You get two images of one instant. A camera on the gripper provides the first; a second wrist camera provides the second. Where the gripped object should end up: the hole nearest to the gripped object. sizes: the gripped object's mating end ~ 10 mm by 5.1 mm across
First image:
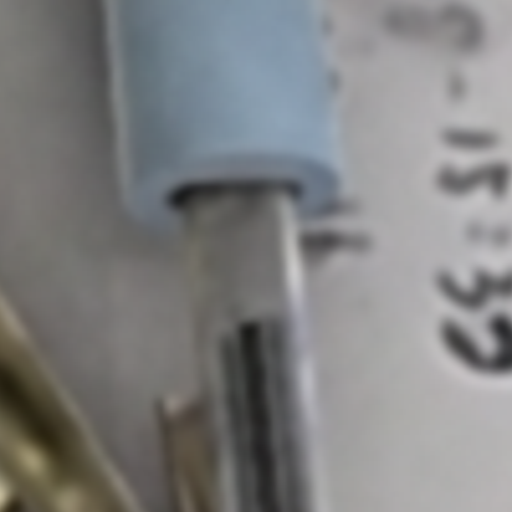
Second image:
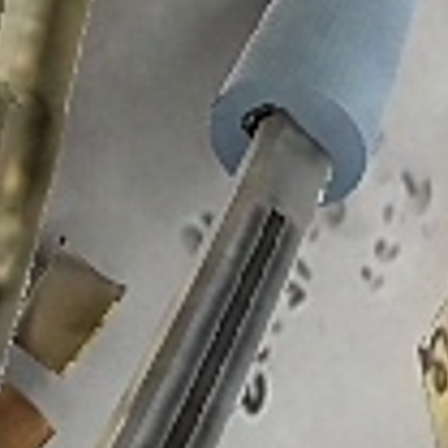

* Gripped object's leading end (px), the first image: [236, 195]
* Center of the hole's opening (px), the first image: [234, 195]
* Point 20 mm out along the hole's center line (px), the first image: [255, 399]
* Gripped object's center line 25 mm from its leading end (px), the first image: [264, 457]
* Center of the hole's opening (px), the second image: [286, 146]
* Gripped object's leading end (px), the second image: [297, 145]
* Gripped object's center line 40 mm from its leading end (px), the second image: [170, 425]
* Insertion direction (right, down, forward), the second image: [0.39, -0.62, 0.68]
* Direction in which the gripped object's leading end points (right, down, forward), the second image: [0.40, -0.63, 0.67]
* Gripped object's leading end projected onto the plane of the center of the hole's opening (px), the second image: [299, 140]
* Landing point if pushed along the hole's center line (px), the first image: [235, 185]
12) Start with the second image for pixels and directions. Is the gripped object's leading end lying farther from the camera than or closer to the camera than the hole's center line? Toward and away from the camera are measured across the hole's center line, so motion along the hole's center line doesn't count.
Closer
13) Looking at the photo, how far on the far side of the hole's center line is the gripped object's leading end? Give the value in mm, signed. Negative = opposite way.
-1.9
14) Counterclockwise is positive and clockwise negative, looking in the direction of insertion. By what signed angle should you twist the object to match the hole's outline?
-11.1°
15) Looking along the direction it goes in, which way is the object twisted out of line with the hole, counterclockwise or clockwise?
It's twisted 11.1° counterclockwise out of line.
